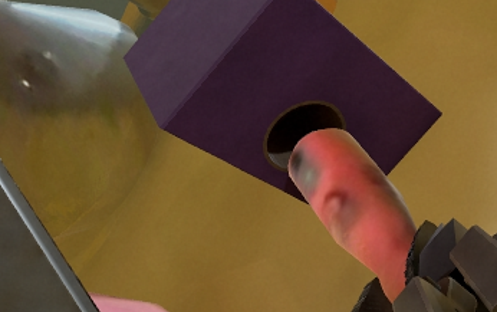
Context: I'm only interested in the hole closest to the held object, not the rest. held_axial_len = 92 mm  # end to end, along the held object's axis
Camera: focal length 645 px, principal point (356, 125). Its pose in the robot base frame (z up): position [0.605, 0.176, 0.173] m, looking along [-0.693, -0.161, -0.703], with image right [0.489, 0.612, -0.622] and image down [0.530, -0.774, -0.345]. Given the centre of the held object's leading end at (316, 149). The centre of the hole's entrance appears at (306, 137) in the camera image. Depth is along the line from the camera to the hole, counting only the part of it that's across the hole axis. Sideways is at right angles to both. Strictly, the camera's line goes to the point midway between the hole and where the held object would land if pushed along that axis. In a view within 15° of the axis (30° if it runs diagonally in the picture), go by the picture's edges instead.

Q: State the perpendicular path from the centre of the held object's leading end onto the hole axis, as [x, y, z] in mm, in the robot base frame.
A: [0.0, 1.1, 3.6]

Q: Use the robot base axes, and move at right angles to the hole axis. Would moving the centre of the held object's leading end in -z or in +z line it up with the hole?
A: +z

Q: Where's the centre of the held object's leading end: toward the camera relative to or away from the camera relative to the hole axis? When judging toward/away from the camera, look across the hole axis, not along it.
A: Away

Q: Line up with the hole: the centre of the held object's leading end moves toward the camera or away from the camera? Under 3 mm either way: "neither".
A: Toward

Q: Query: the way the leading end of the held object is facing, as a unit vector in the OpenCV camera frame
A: [-0.48, -0.55, 0.69]

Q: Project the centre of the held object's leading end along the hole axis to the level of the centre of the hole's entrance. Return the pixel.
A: (311, 144)

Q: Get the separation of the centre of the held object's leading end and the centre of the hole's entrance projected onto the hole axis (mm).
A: 3.2 mm

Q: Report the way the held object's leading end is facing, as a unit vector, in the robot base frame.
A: [-1.00, 0.02, 0.00]

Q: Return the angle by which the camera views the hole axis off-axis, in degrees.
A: 44°

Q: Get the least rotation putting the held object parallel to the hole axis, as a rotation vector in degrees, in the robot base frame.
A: [0, 0, 1]

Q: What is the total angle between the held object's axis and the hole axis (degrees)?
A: 1°
